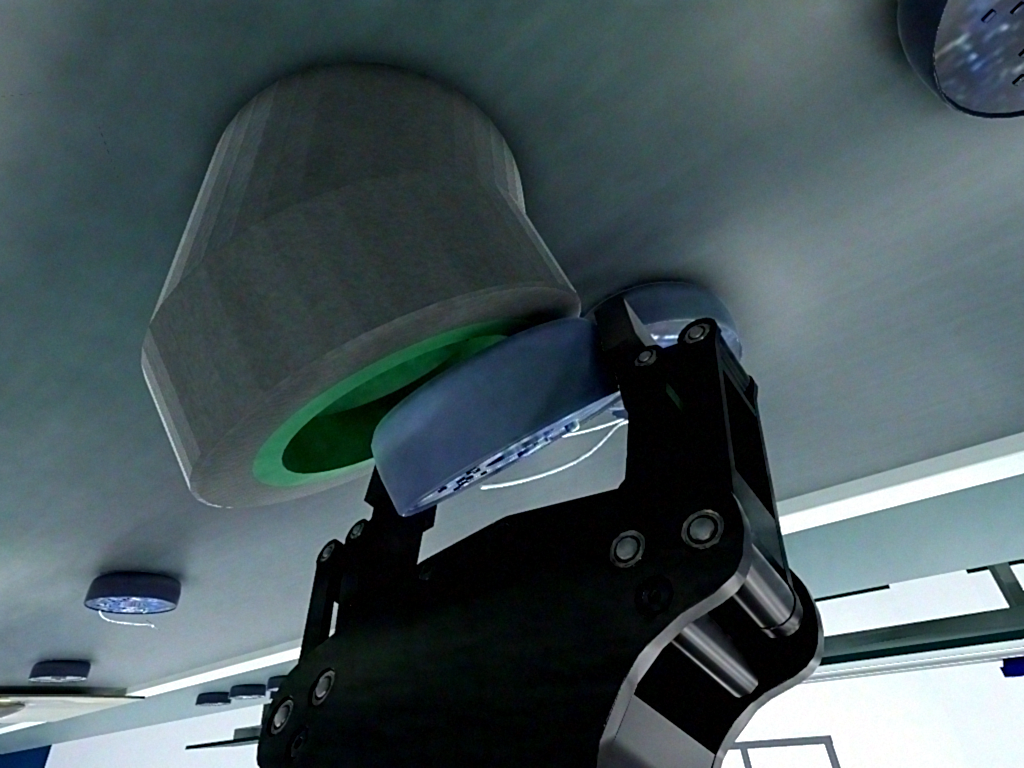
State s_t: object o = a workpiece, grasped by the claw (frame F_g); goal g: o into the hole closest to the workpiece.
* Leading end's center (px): [483, 381]
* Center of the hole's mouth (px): [410, 409]
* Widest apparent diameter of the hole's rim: 265 px
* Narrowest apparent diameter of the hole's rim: 74 px
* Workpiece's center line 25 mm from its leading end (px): [531, 468]
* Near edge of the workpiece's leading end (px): [477, 347]
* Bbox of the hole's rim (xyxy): [281, 335, 521, 473]
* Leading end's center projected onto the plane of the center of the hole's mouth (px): [473, 365]
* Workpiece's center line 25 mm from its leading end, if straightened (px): [532, 467]
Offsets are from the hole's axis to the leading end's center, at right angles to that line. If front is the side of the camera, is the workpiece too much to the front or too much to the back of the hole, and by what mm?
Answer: Too much to the front, 7.6 mm.
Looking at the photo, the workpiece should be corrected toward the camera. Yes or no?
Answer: No
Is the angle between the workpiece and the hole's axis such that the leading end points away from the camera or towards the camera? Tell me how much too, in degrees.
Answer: Towards, 3°
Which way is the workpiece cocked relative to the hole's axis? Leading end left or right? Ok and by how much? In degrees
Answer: Right, 1°
